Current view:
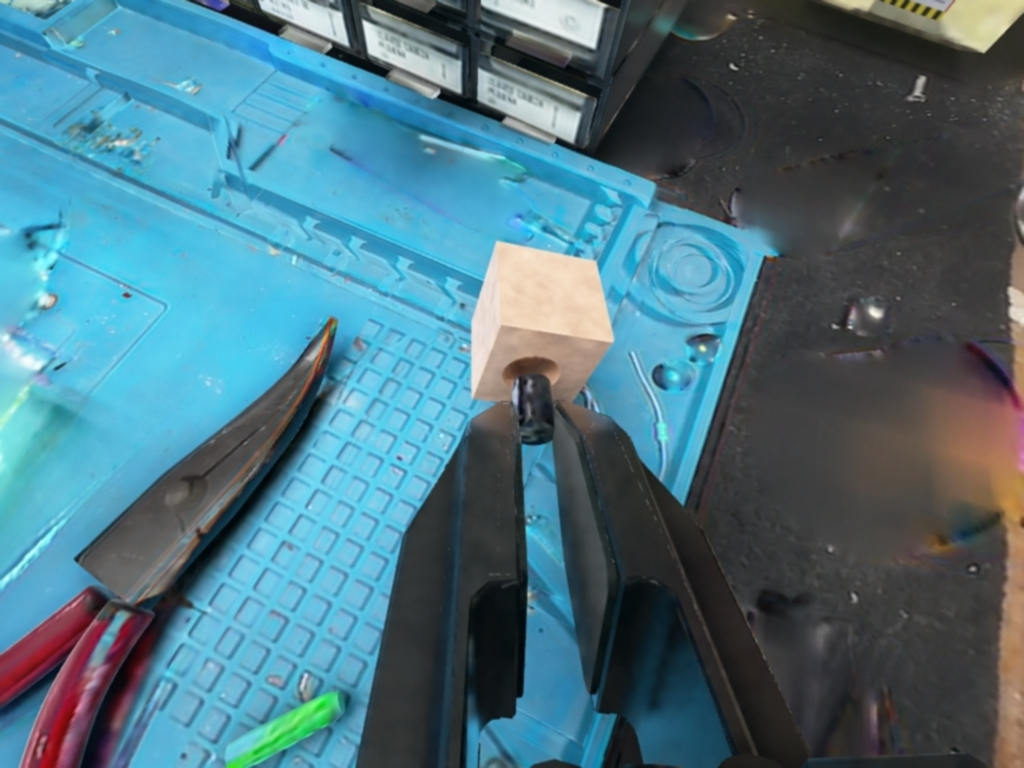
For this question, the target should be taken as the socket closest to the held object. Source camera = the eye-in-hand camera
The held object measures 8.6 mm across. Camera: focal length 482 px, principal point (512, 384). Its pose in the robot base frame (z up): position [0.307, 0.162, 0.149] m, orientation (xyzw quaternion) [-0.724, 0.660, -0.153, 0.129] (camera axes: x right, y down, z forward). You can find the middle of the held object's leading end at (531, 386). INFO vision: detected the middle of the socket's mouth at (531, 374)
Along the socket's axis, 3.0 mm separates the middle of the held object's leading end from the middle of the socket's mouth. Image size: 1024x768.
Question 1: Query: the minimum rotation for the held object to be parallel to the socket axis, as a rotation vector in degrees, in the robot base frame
[1, -3, 1]
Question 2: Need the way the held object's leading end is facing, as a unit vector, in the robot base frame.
[0.95, 0.10, -0.29]
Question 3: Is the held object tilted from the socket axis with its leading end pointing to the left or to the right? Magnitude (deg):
0°
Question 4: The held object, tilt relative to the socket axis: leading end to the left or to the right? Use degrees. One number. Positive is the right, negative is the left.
0
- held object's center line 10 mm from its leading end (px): (534, 424)
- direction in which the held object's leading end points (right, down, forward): [-0.04, -0.77, 0.63]
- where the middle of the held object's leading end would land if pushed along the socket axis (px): (530, 375)
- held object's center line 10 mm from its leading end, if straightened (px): (535, 425)
